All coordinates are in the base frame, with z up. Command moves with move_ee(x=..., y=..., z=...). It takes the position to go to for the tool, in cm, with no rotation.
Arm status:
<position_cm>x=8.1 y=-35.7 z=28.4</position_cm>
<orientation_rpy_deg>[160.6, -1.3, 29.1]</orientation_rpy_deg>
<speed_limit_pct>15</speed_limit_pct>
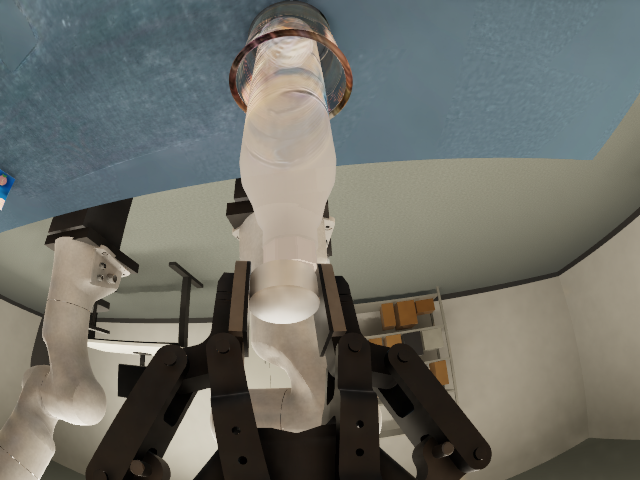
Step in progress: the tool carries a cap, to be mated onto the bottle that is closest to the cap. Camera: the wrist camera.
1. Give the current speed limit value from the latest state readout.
15%

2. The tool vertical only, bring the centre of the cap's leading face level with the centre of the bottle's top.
move_ee(x=8.1, y=-35.7, z=28.0)

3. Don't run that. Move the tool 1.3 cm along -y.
move_ee(x=8.1, y=-37.0, z=28.4)
